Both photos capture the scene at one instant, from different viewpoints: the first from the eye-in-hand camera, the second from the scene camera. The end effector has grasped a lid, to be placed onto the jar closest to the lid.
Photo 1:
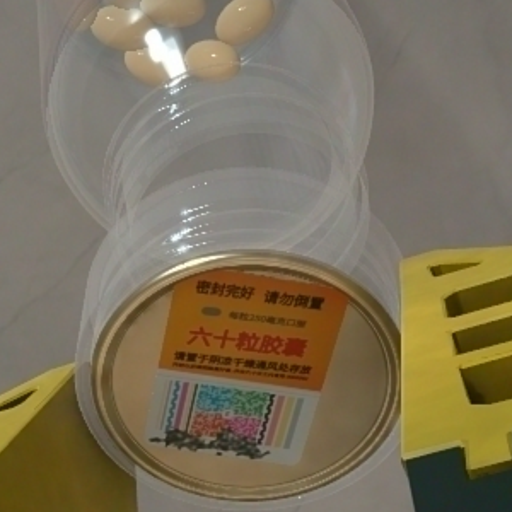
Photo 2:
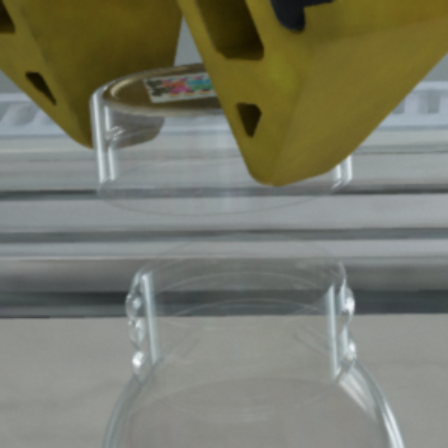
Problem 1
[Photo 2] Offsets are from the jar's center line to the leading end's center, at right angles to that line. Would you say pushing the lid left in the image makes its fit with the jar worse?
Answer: Yes
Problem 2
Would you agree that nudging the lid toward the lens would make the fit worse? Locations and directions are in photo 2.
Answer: No
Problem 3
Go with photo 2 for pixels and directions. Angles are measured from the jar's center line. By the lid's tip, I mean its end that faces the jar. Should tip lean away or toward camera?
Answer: away
